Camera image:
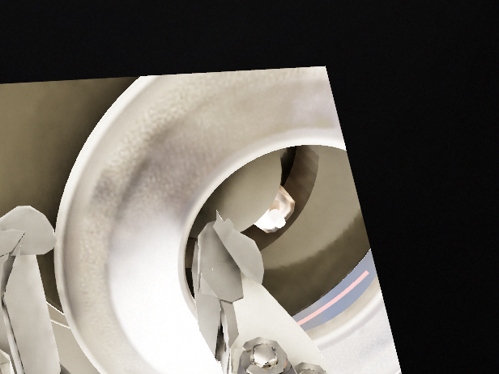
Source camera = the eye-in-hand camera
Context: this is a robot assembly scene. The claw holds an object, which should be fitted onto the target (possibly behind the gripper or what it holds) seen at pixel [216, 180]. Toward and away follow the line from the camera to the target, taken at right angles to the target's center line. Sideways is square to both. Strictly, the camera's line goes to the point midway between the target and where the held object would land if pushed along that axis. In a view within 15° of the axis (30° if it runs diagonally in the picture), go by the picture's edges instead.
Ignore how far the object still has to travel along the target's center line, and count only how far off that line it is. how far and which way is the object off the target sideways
8.5 mm right
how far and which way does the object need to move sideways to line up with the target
8.5 mm left
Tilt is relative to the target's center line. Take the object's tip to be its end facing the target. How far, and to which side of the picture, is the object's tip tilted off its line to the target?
1.6° to the left
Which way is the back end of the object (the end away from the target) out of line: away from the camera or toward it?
Toward it
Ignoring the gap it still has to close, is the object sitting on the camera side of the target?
No
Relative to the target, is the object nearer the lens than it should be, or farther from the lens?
Farther
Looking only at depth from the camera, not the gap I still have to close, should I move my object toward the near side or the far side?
Toward the near side.
